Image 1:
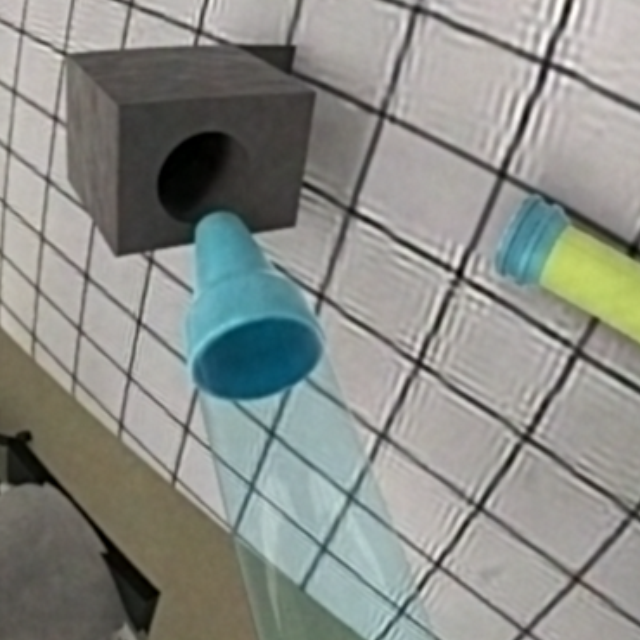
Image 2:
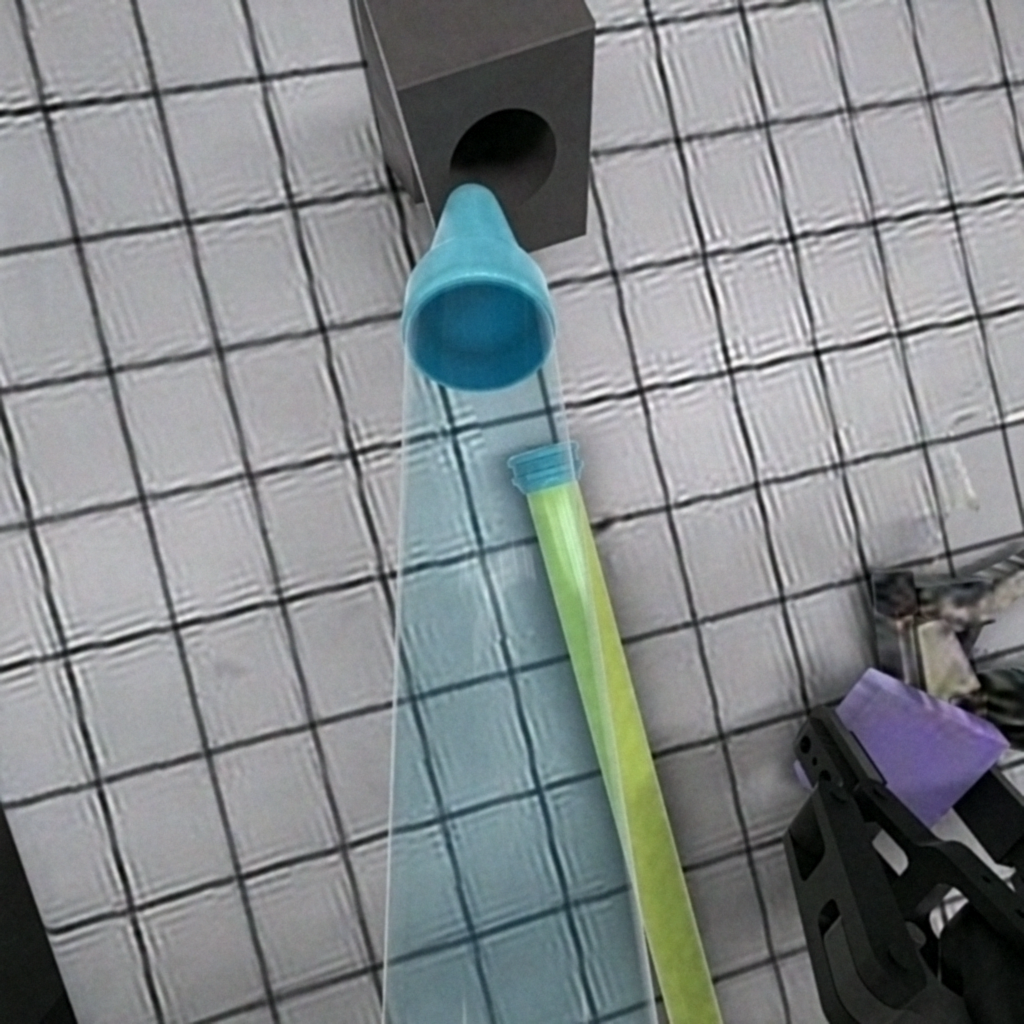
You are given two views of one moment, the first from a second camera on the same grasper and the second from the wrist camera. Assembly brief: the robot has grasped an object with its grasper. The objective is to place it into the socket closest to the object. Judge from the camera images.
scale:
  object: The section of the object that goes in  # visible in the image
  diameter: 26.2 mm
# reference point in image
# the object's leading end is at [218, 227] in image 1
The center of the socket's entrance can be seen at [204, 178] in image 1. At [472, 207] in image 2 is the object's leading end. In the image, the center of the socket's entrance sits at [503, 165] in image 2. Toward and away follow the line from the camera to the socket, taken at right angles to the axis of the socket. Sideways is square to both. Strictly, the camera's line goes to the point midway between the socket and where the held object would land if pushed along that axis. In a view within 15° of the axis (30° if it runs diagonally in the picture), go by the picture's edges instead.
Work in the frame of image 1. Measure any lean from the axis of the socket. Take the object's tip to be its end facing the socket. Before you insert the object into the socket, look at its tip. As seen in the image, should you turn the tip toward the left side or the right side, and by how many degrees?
The left side, 17 degrees
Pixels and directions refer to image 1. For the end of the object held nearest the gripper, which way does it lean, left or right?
left
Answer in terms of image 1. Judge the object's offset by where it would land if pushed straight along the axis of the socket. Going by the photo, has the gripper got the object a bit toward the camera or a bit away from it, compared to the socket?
A bit away from the camera, 9 mm.
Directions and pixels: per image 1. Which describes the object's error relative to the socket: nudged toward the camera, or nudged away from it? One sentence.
It's nudged away from the camera.
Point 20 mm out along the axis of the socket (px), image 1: [238, 212]
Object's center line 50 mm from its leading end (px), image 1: [264, 377]
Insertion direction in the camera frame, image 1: [-0.46, -0.54, 0.71]
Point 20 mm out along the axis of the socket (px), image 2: [527, 226]
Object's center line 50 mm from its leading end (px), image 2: [480, 357]
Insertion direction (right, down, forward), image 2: [-0.29, -0.91, 0.30]
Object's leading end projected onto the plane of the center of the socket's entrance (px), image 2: [462, 181]
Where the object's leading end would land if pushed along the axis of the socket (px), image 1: [204, 213]
